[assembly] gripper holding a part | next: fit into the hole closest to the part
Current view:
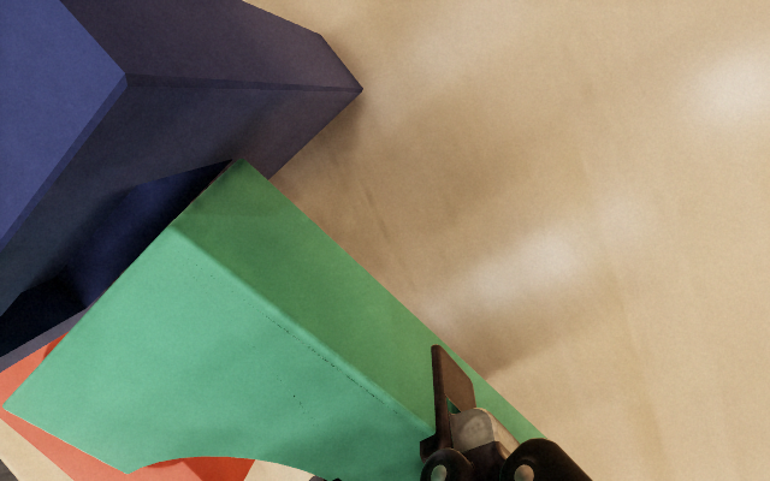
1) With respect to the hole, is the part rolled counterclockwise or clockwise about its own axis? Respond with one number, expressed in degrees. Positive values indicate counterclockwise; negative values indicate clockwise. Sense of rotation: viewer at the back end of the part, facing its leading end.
0
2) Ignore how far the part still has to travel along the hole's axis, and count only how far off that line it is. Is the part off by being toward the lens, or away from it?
Toward the lens, 2.2 mm.
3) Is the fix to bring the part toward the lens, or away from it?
Away from the lens, 2.2 mm.
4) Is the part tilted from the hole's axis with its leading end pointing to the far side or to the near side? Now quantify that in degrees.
8° to the near side
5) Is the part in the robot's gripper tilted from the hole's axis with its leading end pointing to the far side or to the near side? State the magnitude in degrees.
8° to the near side
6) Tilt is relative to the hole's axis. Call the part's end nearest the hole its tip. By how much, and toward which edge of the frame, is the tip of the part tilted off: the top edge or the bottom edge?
10° toward the bottom edge
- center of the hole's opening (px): [92, 269]
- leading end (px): [122, 276]
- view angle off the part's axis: 89°
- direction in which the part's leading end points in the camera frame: [-0.67, -0.65, -0.35]
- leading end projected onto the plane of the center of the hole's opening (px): [105, 259]
